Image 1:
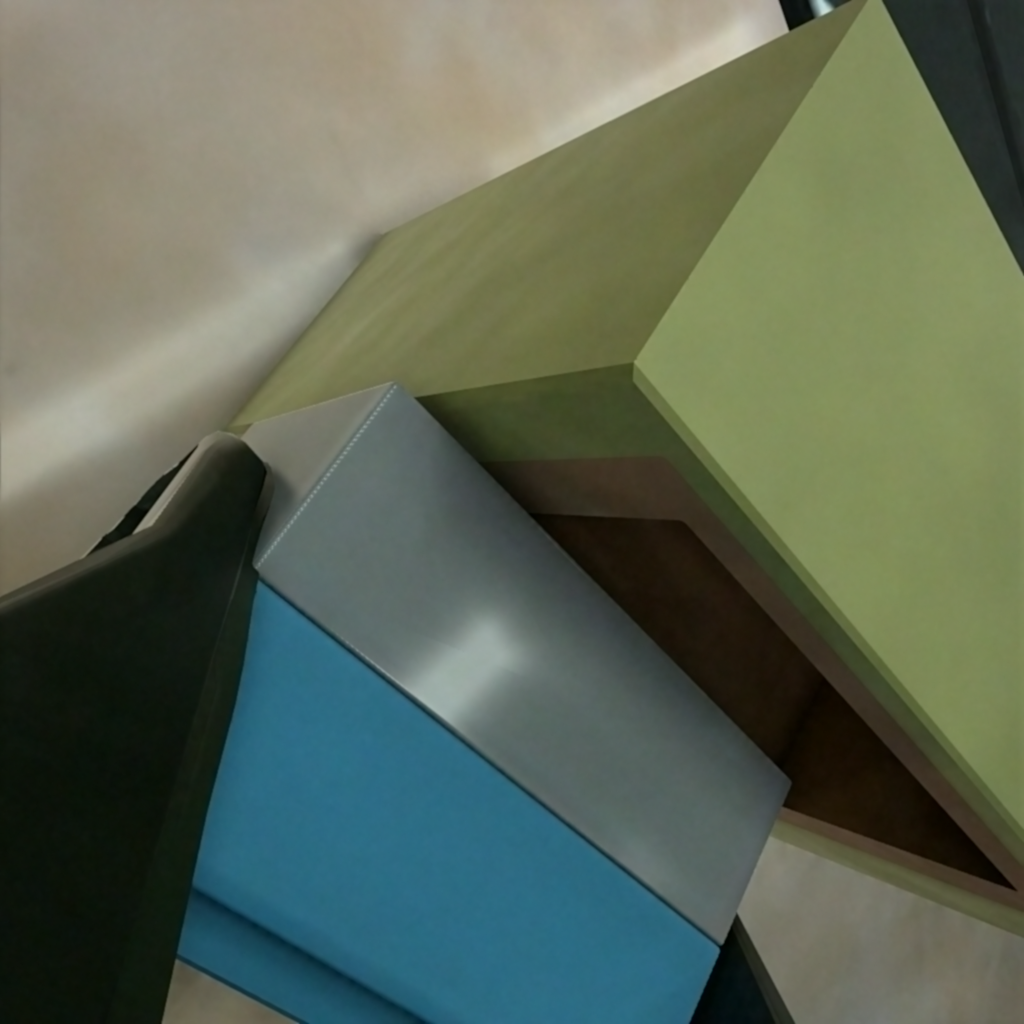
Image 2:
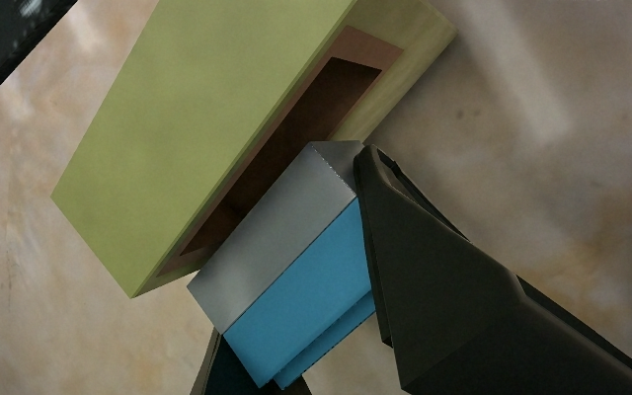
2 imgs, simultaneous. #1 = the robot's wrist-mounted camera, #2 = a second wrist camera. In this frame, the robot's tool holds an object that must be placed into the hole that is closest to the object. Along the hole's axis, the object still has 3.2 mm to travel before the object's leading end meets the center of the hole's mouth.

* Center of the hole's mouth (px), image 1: (736, 702)
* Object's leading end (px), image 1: (527, 603)
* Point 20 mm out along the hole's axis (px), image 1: (650, 872)
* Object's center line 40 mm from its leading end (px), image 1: (311, 956)
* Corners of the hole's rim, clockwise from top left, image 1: (447, 509), (683, 520), (1019, 892), (765, 800)
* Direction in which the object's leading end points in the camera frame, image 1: [0.50, -0.77, 0.39]
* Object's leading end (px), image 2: (272, 212)
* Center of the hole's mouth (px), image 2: (282, 162)
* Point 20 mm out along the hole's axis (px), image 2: (331, 214)
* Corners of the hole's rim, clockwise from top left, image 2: (331, 56), (382, 70), (250, 229), (178, 256)
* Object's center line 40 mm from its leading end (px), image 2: (355, 315)
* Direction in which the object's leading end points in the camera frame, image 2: [-0.63, -0.74, 0.25]
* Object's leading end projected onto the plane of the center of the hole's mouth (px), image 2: (265, 205)
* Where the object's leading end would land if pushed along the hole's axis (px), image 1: (541, 580)
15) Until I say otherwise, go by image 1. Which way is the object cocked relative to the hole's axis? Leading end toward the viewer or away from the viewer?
Away
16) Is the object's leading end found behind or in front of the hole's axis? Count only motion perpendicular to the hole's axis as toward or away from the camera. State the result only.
In front
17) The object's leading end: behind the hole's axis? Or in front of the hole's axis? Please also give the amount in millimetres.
In front, 3.1 mm
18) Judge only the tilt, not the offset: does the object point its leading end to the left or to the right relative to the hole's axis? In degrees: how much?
Left, 1°
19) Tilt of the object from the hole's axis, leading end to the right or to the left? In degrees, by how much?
Left, 1°
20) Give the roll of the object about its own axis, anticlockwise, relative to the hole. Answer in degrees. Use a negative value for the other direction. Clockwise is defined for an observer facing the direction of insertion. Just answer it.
1
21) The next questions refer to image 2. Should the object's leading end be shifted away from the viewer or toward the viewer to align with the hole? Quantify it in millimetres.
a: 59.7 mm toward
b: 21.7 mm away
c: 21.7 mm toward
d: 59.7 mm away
c
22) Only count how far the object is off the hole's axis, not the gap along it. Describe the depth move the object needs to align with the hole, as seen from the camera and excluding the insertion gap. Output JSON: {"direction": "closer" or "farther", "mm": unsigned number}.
{"direction": "closer", "mm": 21.7}
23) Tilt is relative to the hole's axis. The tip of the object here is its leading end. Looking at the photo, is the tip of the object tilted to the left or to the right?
To the right.
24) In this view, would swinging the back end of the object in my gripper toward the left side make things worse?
Yes
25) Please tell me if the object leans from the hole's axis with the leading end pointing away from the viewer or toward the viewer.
Away
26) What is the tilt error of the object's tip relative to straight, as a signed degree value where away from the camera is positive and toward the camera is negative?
+2°
